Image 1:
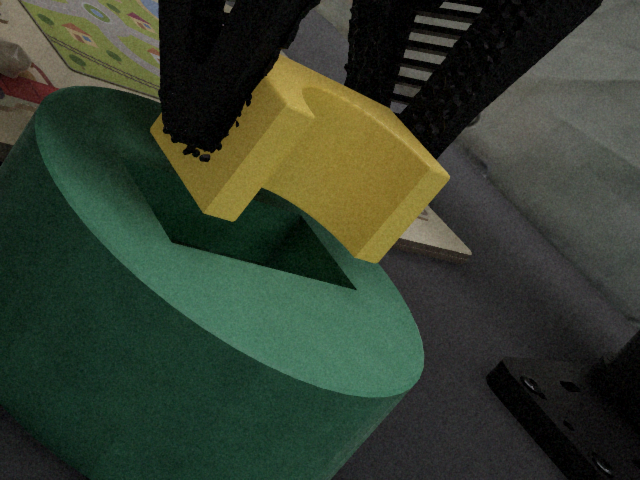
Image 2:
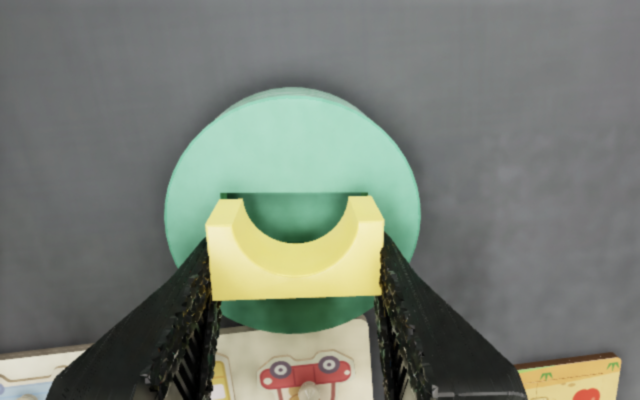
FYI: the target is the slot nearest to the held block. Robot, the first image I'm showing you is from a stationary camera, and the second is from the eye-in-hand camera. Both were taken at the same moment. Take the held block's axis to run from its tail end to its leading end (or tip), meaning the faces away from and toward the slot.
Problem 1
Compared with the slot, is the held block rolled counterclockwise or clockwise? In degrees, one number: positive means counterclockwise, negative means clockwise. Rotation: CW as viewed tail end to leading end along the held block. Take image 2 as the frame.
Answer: 1

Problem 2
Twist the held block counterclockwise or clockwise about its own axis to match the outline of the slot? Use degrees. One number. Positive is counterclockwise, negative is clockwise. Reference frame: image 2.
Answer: -1

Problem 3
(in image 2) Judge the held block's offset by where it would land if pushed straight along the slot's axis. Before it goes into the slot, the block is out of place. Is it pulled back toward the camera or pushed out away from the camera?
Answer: Pulled back

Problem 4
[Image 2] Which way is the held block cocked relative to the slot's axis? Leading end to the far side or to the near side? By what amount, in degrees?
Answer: far side, 1 deg
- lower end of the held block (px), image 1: (268, 202)
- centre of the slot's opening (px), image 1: (244, 227)
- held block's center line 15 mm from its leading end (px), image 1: (308, 152)
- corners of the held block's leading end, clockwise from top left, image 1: (147, 131), (319, 192), (375, 265), (201, 214)
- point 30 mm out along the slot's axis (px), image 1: (320, 126)
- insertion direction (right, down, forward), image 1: [-0.59, 0.74, 0.32]
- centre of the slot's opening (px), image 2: (294, 226)
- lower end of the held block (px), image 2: (296, 230)
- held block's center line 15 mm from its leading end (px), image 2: (296, 245)
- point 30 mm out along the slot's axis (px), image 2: (295, 258)
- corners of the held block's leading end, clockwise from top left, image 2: (219, 198), (370, 195), (369, 260), (225, 264)
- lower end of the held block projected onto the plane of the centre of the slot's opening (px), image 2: (296, 222)
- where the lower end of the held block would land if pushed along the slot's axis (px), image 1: (246, 231)
